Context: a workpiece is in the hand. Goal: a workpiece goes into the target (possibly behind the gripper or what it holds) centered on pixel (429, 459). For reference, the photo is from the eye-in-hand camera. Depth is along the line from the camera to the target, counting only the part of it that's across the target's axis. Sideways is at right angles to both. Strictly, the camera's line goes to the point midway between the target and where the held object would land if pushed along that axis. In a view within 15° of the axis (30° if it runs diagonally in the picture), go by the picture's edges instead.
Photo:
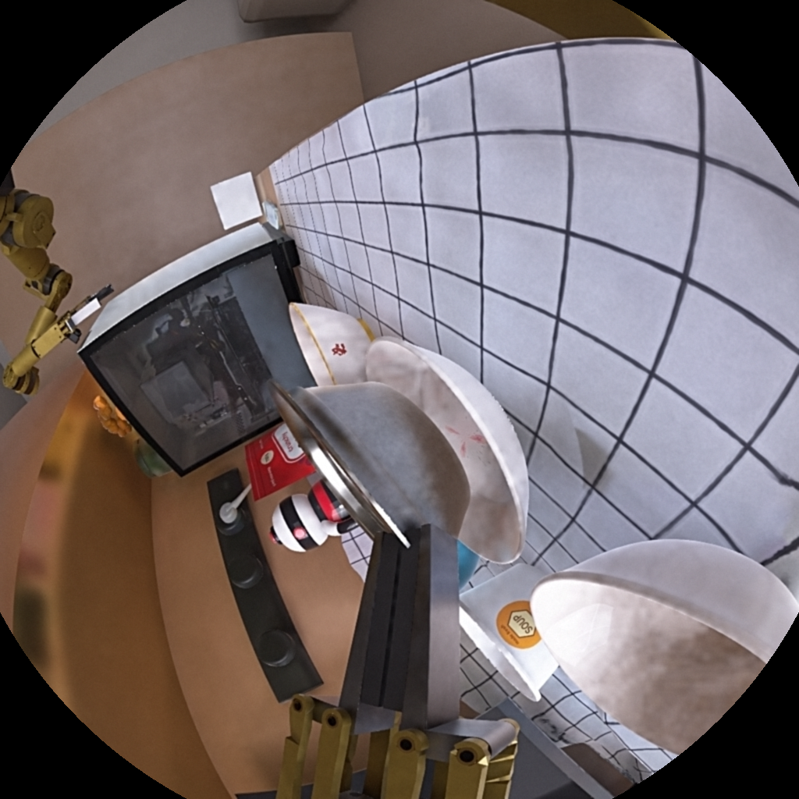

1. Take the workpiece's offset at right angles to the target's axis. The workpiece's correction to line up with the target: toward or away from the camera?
Away
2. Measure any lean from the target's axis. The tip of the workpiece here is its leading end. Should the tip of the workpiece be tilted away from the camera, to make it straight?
No
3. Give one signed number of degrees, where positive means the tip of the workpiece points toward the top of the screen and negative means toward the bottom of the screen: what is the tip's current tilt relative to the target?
8.2
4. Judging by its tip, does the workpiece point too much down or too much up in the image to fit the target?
up
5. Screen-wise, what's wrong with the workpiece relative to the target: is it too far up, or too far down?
It's too far up on the screen.
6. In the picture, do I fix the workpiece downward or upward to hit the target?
Fix it downward in the picture.
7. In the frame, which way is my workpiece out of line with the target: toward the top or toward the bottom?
top
